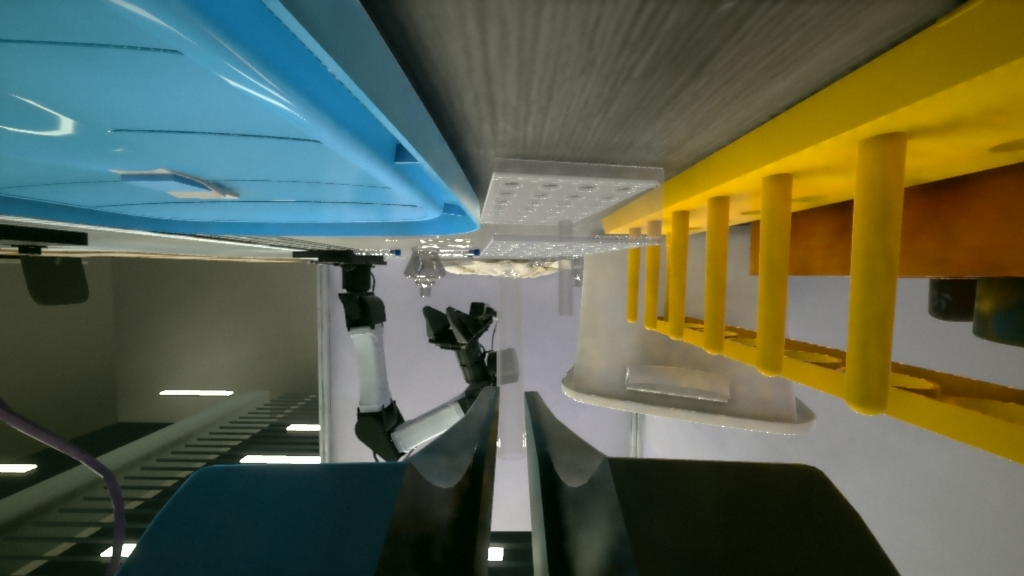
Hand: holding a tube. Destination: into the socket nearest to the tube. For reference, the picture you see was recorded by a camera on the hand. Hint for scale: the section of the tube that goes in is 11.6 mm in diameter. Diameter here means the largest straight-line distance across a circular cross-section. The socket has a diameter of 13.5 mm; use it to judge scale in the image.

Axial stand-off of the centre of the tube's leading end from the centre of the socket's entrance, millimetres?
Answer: 12.1 mm

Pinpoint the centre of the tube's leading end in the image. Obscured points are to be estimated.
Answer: [510, 269]

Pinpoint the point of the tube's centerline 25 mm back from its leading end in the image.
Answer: [510, 325]

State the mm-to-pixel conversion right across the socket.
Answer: 2.1

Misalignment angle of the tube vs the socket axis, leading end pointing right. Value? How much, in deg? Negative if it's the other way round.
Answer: -1

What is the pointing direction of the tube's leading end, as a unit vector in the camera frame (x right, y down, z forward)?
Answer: [-0.01, -0.98, 0.18]

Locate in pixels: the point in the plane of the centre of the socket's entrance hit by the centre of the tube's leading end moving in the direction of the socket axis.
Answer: [510, 242]

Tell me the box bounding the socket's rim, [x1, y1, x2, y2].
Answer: [496, 242, 525, 245]

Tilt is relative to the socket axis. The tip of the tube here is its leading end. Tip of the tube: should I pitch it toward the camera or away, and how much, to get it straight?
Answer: Toward, 13°

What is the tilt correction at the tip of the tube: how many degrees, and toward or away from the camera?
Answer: 13° toward the camera

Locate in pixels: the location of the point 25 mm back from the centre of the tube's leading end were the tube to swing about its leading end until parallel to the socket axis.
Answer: [509, 324]

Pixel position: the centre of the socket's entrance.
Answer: [510, 244]

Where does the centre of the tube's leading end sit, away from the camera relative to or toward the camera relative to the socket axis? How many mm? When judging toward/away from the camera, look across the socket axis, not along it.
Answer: Hard to tell from this view: somewhere between 25.0 mm toward and 3.0 mm toward. I'd look again from closer, or from another side.

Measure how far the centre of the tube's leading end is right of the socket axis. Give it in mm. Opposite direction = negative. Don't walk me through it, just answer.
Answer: -0.1
